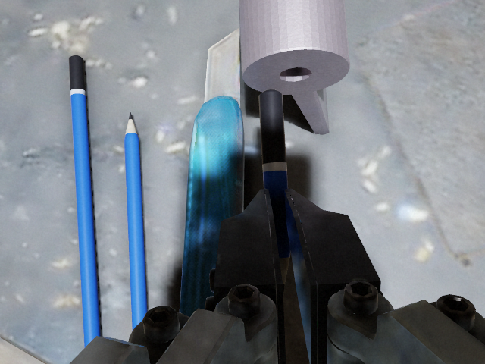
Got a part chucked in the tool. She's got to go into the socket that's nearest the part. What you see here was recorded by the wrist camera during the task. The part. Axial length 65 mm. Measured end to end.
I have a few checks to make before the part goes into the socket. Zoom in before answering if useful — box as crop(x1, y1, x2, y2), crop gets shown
crop(180, 0, 370, 190)
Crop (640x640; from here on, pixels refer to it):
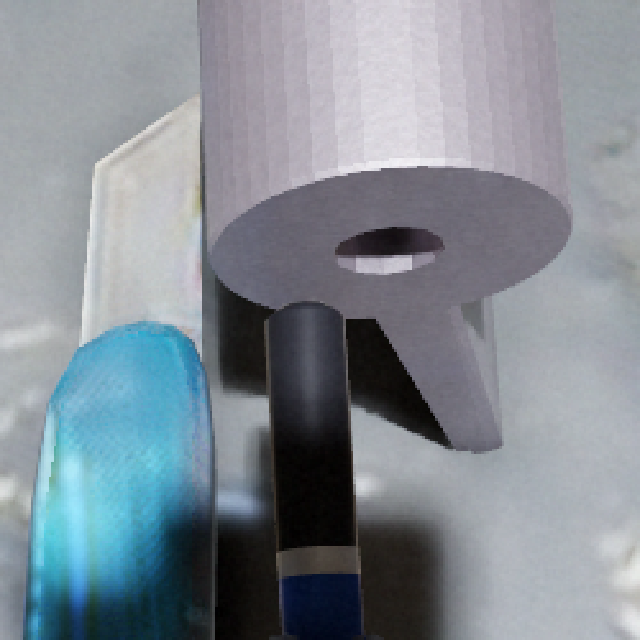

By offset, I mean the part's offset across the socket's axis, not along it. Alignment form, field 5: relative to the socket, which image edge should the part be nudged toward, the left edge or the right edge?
Right edge

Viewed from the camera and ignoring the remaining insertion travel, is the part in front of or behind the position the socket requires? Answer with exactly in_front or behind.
in_front

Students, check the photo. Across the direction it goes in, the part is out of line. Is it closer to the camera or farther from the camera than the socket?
Closer

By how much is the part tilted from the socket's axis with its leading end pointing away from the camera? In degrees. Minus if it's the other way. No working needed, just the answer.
-6

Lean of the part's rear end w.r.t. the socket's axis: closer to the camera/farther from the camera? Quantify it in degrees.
6° farther

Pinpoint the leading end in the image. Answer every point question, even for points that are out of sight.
x=303, y=304

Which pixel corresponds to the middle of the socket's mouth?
x=388, y=251

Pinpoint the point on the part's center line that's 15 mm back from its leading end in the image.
x=312, y=460

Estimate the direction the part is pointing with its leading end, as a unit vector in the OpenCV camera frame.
[-0.05, -1.00, 0.08]

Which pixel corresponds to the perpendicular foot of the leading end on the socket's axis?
x=393, y=322

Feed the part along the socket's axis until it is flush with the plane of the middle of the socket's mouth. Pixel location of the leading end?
x=299, y=230

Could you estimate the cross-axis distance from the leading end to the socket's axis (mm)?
10.7
